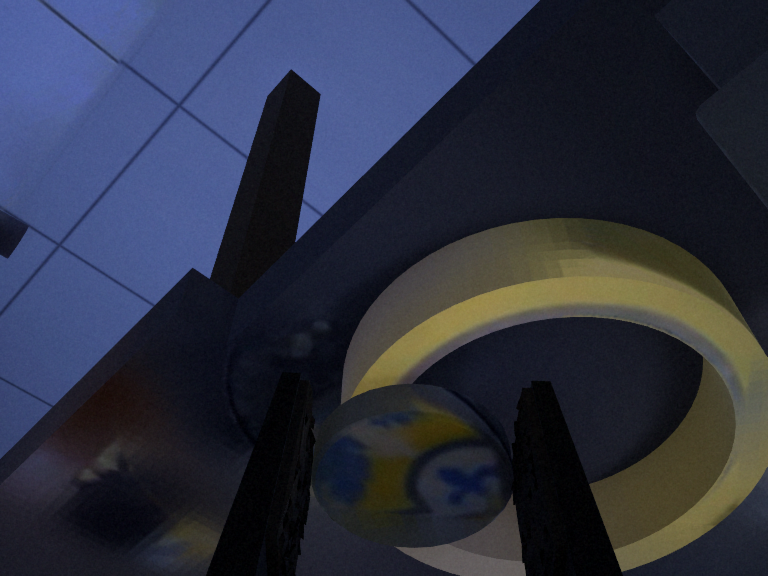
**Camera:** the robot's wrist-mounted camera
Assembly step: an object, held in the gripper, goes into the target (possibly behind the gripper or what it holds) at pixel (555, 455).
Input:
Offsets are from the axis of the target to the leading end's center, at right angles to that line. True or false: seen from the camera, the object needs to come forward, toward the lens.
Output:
False
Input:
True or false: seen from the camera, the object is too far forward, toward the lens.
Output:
True
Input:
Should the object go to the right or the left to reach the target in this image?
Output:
The right
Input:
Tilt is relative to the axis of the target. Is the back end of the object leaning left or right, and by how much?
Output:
Left, 2°
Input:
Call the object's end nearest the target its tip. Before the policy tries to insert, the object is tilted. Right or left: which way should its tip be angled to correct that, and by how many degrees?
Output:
Left, 2 degrees
